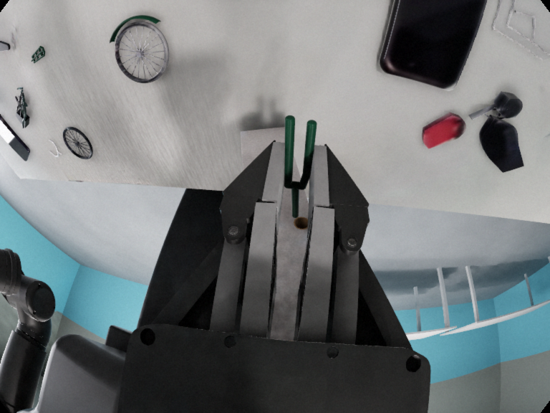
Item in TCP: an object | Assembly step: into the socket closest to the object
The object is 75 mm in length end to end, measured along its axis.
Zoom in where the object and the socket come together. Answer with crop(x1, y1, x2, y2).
crop(240, 180, 340, 280)
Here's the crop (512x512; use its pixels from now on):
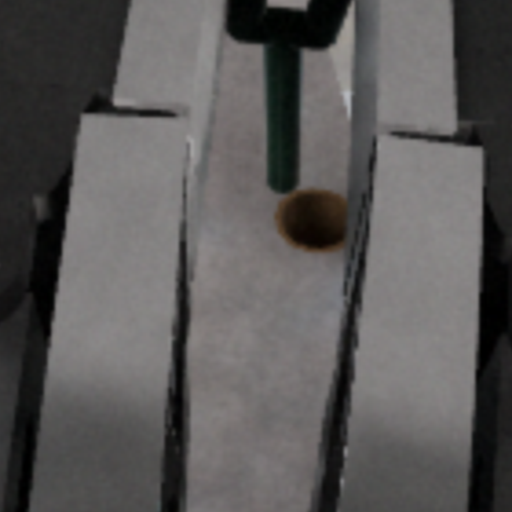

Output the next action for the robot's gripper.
Shift the object 5.1 mm right and 2.4 mm towards the camera. Then guide it straight in.

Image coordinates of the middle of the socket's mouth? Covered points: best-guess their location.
(316, 220)

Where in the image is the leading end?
(282, 183)

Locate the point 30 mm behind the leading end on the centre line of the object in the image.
(293, 30)

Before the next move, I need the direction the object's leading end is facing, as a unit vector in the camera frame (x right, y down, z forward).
[0.03, 0.61, 0.80]

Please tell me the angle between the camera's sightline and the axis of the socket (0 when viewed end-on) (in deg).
33 degrees

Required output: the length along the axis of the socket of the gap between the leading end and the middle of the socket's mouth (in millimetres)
4.2 mm

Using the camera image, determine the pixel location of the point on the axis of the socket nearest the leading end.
(319, 202)

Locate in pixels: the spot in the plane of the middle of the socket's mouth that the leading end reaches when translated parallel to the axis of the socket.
(280, 201)
